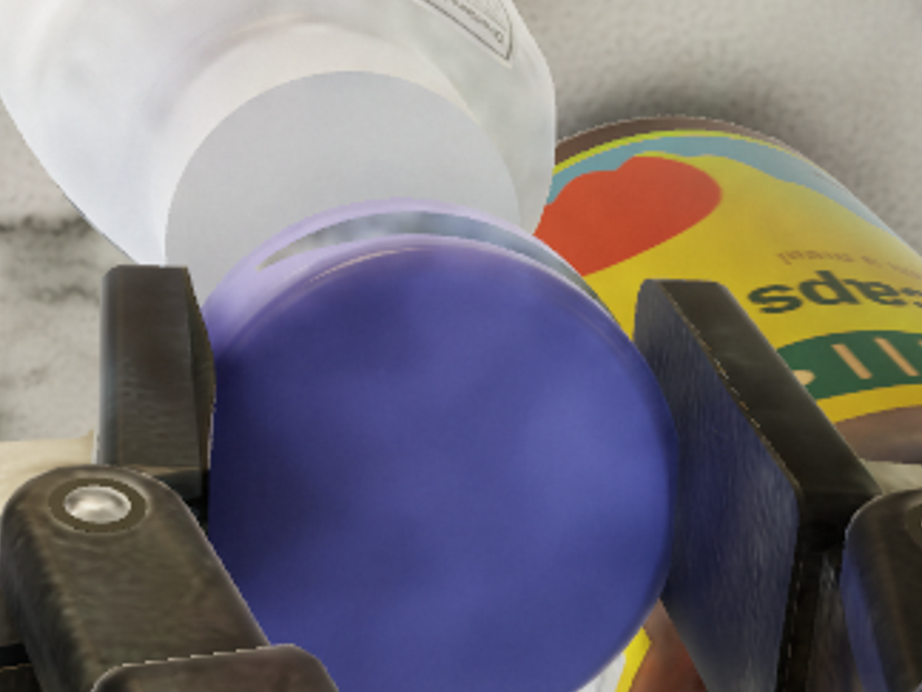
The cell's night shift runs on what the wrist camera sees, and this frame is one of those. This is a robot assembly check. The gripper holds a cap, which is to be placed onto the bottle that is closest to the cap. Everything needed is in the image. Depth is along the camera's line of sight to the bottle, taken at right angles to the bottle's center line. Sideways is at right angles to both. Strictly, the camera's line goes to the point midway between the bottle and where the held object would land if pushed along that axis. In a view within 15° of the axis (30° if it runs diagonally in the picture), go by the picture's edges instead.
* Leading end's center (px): (401, 430)
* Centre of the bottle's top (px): (343, 243)
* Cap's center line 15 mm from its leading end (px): (433, 506)
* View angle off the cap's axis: 23 deg
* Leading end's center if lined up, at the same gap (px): (407, 394)
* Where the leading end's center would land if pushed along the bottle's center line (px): (338, 274)
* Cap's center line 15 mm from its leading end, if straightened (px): (441, 527)
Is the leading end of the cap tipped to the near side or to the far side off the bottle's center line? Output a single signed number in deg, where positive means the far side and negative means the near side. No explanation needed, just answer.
+7
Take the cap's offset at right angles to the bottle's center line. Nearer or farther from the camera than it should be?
farther
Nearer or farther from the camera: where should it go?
nearer
